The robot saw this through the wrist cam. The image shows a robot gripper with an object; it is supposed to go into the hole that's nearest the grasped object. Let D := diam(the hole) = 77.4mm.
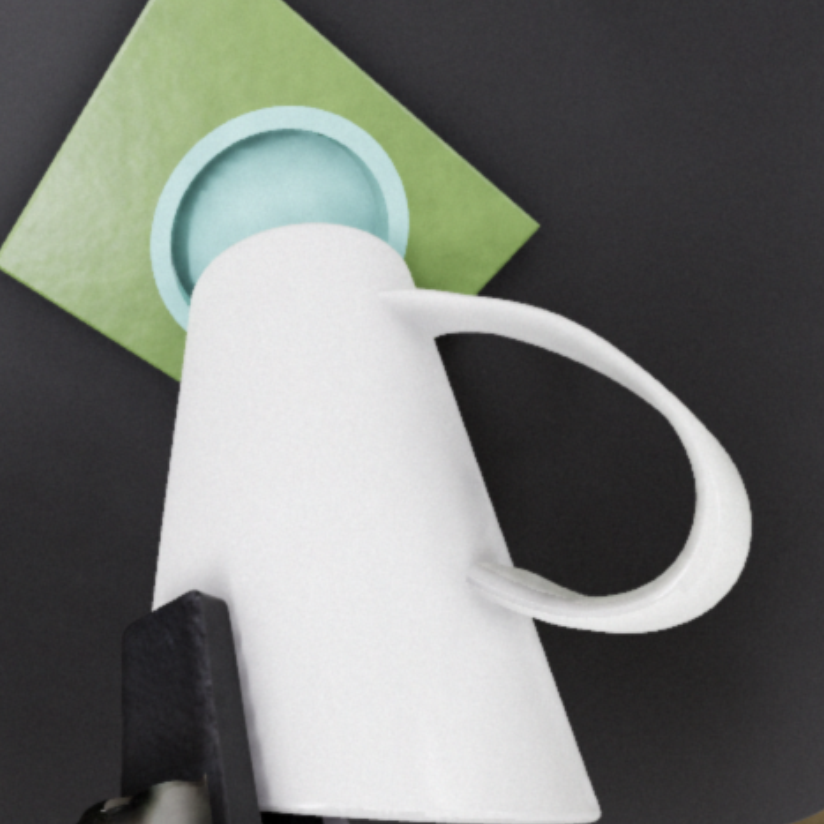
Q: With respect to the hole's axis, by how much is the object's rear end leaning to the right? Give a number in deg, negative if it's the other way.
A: -3

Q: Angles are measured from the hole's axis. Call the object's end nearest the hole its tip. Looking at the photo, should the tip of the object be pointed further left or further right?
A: It should be pointed further left.

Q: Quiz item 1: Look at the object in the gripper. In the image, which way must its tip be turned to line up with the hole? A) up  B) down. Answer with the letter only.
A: B

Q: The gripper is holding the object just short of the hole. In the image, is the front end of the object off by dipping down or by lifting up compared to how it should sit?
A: up

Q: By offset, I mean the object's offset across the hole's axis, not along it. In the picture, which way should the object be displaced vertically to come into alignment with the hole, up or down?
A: Up

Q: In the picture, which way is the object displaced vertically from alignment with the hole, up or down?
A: Down
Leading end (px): (297,300)
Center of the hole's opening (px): (279,246)
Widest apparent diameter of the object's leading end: 217 px
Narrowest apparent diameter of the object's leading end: 138 px
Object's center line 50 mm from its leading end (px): (311,438)
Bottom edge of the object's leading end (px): (284,360)
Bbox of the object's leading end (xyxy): [193, 220, 407, 359]
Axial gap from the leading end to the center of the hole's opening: 18.3 mm
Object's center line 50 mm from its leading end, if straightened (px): (338,363)
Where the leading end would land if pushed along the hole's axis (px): (286,284)
